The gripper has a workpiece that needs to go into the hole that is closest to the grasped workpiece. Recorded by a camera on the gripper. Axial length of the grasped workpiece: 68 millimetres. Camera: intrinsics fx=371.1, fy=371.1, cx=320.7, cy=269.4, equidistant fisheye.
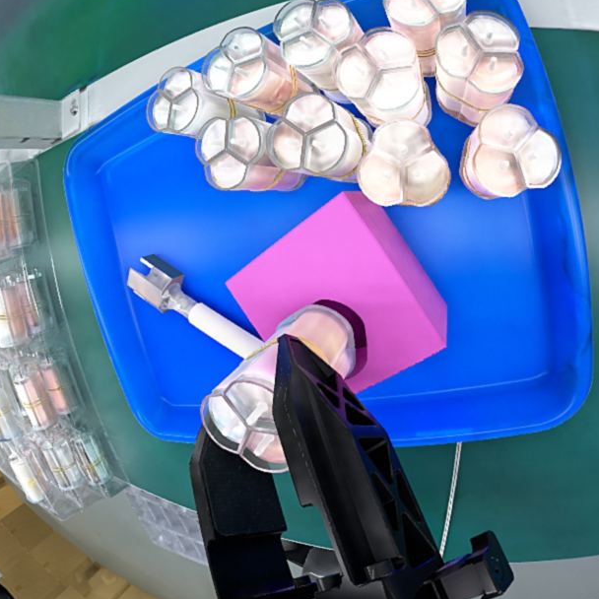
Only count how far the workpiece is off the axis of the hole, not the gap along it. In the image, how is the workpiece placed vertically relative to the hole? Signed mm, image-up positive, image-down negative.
-2.0 mm
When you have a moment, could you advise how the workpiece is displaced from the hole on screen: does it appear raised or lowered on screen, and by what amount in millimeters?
Lowered, 2.0 mm
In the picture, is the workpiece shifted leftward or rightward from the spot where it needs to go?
It's shifted leftward.
